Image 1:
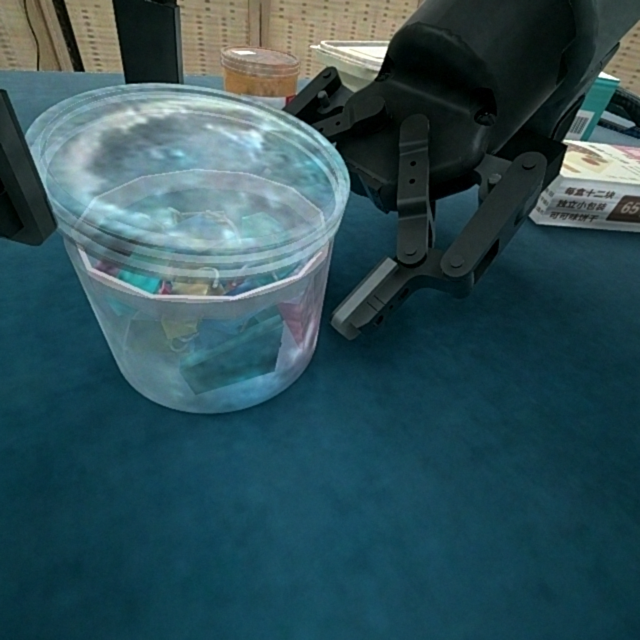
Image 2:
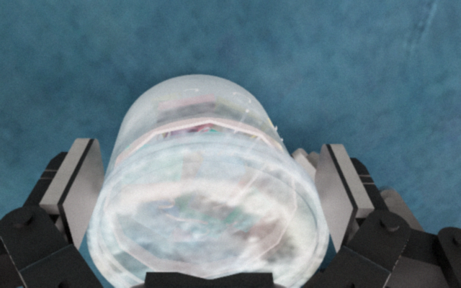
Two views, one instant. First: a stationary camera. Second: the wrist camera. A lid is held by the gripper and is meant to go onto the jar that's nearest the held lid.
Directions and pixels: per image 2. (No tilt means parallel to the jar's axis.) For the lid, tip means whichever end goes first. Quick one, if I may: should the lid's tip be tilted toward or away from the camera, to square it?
Away
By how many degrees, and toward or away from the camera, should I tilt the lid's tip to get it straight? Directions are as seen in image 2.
6 degrees, away from the camera.
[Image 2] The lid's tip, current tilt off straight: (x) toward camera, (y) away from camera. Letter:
x
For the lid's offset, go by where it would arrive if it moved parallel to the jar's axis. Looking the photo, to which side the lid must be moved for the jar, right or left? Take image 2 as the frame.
Left
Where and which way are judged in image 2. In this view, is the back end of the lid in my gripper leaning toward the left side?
Yes
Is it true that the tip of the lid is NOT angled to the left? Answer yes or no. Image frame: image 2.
yes
